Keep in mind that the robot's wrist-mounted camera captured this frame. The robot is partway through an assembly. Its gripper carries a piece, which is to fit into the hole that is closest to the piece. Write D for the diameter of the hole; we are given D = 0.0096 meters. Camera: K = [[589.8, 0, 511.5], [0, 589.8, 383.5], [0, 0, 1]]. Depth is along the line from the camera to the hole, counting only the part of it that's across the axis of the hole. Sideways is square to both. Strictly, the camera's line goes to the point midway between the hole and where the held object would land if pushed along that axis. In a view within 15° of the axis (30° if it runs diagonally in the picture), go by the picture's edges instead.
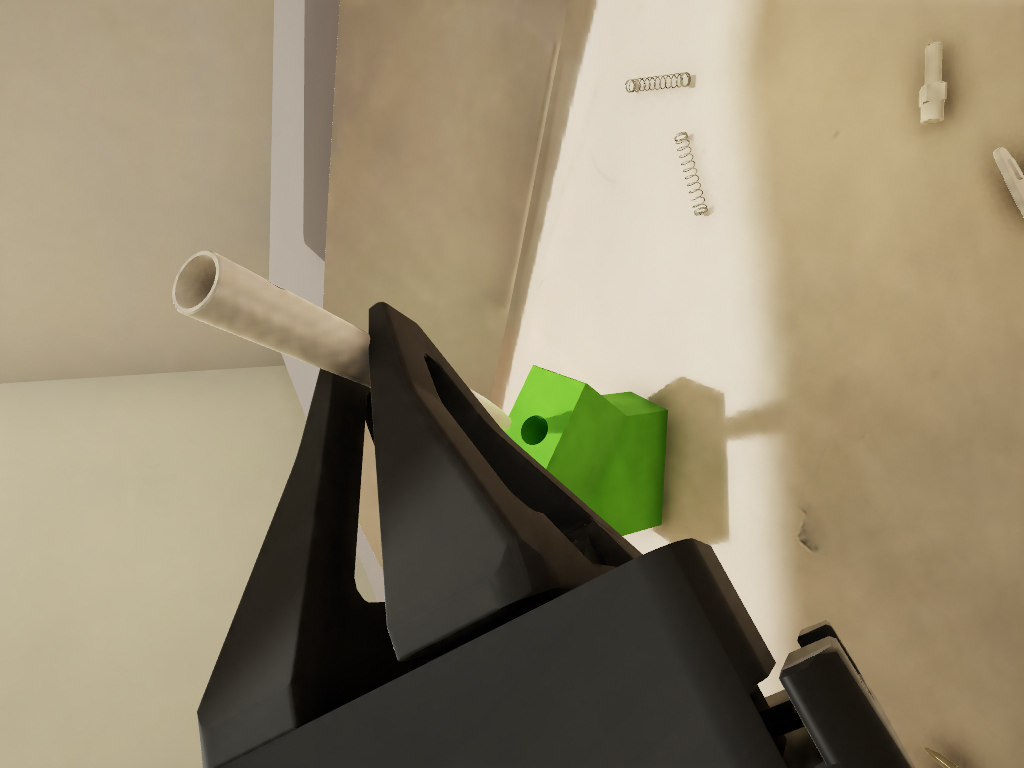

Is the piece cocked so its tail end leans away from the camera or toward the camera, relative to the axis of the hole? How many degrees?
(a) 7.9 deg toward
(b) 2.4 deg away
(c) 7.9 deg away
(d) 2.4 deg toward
a
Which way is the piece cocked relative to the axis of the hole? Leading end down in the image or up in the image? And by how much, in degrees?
Up, 1.8 deg
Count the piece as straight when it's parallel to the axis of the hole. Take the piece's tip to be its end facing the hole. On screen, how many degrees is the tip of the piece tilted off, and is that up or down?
1.8°, up
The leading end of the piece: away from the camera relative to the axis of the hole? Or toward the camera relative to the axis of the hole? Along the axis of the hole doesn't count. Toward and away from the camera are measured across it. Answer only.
Away
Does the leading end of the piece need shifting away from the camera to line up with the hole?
No
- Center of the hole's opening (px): (534, 430)
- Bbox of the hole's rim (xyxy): [520, 415, 547, 445]
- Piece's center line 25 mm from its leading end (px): (464, 404)
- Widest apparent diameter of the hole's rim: 31 px
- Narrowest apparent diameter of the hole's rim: 26 px
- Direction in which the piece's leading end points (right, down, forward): [0.42, 0.26, 0.87]
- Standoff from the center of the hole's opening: 10 mm
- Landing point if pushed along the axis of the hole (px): (521, 432)
